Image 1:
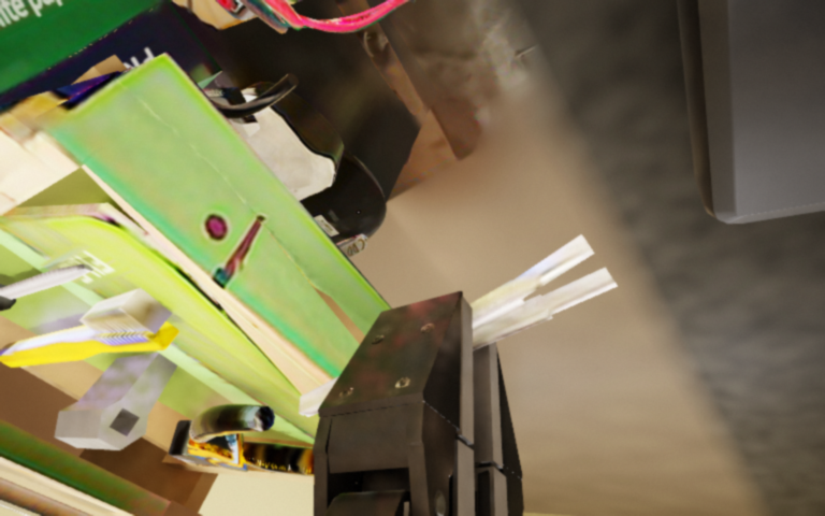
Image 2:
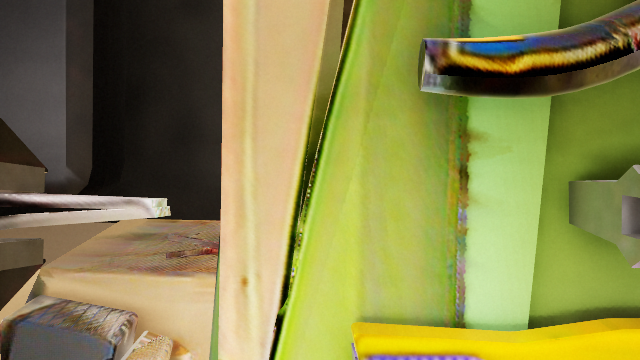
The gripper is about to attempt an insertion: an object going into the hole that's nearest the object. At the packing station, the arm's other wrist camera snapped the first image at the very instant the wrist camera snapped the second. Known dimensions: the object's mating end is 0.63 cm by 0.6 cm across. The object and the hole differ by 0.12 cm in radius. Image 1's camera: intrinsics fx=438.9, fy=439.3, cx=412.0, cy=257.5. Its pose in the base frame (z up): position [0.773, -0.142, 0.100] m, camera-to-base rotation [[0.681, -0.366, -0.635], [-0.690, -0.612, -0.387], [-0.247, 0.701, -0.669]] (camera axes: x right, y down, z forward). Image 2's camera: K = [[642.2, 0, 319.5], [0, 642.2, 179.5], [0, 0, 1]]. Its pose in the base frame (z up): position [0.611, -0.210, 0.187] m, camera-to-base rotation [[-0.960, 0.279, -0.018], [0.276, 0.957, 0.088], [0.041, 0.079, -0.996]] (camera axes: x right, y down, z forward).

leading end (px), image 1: [303, 407]
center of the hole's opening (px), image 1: [124, 422]
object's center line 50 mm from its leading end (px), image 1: [437, 343]
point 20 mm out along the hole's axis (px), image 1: [149, 421]
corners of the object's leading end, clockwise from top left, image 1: [300, 396], [308, 401], [306, 418], [298, 412]
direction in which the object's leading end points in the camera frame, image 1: [-0.84, 0.46, 0.28]
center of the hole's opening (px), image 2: [631, 216]
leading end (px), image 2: [162, 207]
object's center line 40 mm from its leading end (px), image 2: [13, 212]
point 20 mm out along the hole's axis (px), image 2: [538, 219]
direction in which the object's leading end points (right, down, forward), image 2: [0.95, -0.04, -0.31]
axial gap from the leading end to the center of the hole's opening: 99.5 mm
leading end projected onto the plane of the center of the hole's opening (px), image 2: [616, 196]
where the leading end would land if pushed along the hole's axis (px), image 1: [142, 412]
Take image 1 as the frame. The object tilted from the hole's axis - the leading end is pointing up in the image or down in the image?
down
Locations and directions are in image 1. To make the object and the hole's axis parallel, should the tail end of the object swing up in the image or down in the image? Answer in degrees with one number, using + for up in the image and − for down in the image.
-19
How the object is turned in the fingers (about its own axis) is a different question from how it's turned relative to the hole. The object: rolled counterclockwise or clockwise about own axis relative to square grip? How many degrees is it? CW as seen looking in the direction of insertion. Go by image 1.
clockwise, 4°
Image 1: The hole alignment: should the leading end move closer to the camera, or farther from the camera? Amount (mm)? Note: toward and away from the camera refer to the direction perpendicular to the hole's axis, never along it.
closer, 6.3 mm
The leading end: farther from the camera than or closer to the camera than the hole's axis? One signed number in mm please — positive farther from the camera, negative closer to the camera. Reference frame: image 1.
6.3
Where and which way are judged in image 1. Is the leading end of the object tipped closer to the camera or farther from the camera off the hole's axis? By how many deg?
closer, 8°
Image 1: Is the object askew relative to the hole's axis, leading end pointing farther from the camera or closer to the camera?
closer
